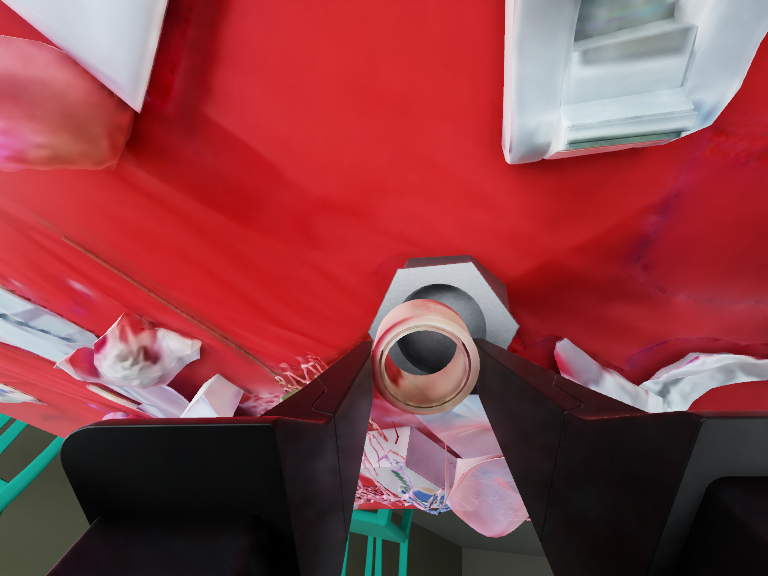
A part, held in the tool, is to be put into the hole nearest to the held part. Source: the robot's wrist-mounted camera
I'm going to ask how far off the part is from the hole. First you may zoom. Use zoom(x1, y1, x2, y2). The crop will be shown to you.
zoom(340, 250, 550, 460)
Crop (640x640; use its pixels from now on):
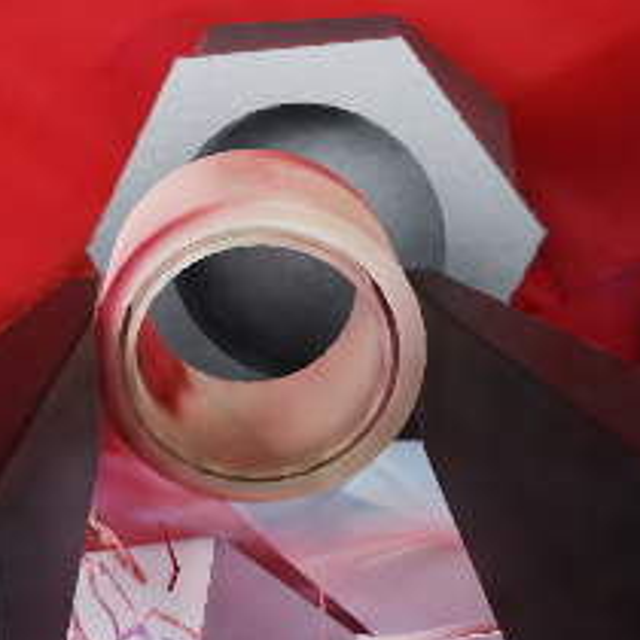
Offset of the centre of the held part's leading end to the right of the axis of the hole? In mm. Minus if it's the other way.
-6.0
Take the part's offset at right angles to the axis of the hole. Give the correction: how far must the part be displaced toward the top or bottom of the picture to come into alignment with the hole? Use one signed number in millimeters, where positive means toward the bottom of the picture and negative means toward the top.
-4.7 mm
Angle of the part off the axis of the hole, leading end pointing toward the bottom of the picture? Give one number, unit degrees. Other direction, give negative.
-16
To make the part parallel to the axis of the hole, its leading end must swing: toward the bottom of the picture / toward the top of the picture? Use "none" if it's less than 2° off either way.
down
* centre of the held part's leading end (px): (249, 285)
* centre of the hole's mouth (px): (301, 242)
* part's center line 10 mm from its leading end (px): (254, 324)
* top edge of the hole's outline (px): (301, 102)
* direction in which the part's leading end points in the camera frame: [0.07, -0.27, 0.96]
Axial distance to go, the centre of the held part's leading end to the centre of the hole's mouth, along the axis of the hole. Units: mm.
Unclear when looking along the axis: about 2 to 15 mm. A side view would help.
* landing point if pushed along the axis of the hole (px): (256, 274)
